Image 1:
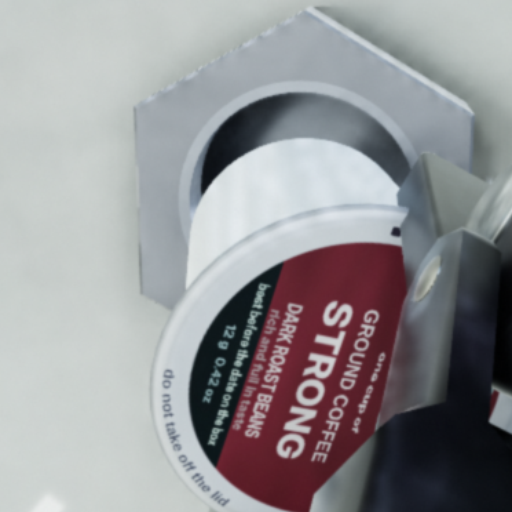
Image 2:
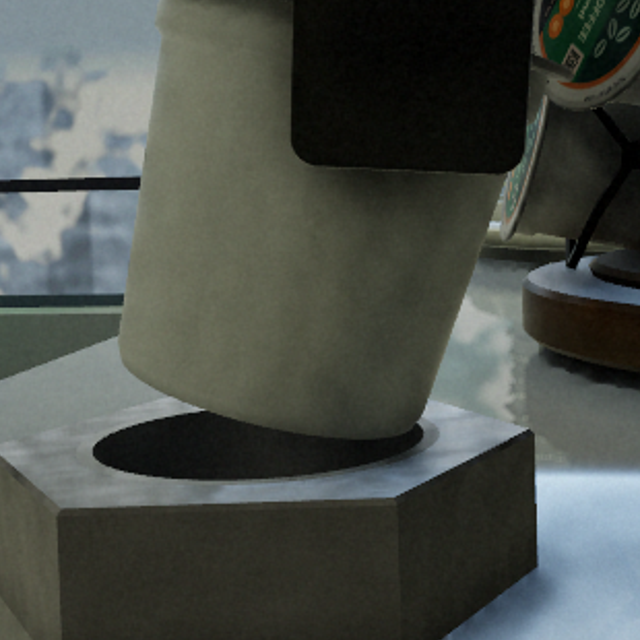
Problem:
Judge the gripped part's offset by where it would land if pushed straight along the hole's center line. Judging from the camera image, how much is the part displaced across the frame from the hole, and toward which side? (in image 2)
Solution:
1 mm toward the right
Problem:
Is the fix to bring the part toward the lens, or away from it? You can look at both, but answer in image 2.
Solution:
Away from the lens, 4 mm.
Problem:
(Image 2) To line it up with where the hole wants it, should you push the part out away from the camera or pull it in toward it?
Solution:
Push out
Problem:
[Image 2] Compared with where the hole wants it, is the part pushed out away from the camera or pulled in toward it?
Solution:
Pulled in
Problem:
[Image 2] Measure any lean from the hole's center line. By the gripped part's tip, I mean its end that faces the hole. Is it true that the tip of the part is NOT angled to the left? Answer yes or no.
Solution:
no
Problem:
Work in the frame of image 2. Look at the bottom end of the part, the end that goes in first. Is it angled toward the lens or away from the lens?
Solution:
away
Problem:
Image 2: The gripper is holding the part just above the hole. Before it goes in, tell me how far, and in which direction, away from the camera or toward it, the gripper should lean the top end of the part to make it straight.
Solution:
5 degrees, away from the camera
